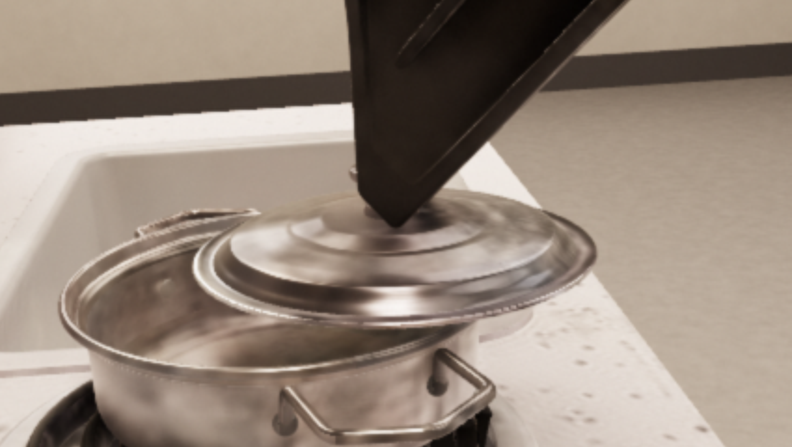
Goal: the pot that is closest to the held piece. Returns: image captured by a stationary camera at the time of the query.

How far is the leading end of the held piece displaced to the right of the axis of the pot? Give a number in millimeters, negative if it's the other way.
25.8
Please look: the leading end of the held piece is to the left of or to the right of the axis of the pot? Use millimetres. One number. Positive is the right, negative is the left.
25.8
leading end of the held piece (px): (393, 253)
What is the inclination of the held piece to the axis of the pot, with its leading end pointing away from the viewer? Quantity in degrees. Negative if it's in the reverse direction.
-1
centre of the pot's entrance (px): (281, 275)
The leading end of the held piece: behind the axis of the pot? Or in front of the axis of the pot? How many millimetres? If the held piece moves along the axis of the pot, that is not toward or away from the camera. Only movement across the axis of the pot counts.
behind, 1.6 mm
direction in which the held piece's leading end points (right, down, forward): [0.05, 0.96, 0.26]
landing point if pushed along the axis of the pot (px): (393, 266)
